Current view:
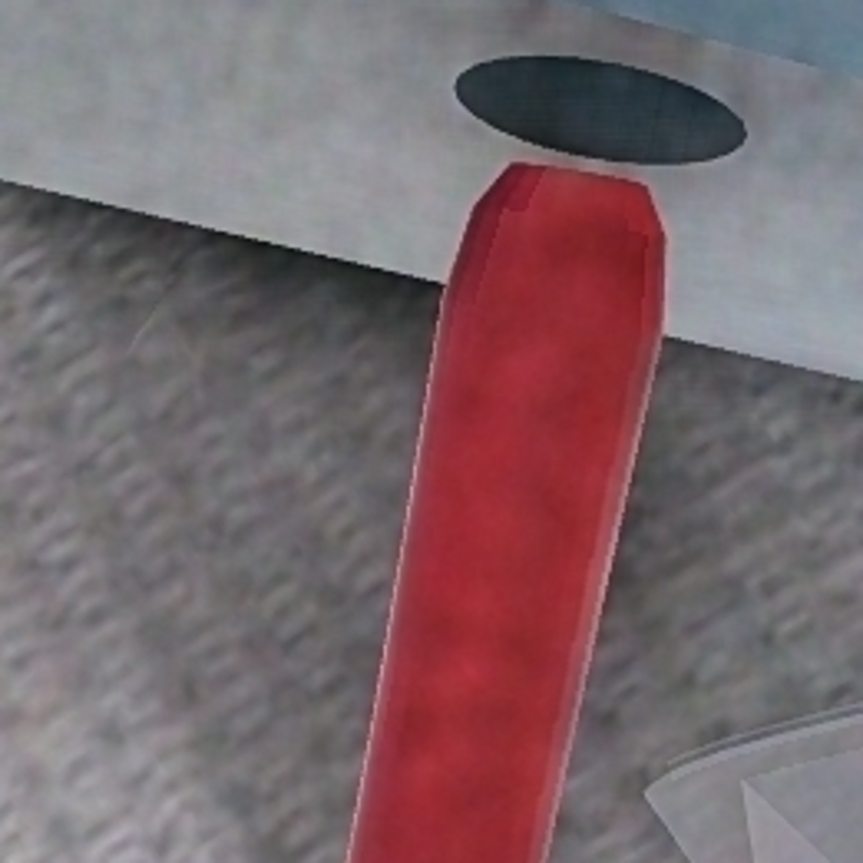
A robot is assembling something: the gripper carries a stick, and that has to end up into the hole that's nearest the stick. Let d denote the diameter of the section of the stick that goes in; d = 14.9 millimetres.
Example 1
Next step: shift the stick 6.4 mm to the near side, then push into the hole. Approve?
Not yet. Tilt the stick's tail end 12° to the near side, pivoting on its leading end. Then make that move, and push it straight in.
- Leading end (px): [580, 174]
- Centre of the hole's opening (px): [597, 116]
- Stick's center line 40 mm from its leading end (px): [460, 737]
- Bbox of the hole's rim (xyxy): [453, 55, 747, 164]
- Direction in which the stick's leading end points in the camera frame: [0.19, -0.97, -0.17]
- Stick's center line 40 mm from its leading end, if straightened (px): [451, 777]
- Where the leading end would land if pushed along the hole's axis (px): [585, 146]
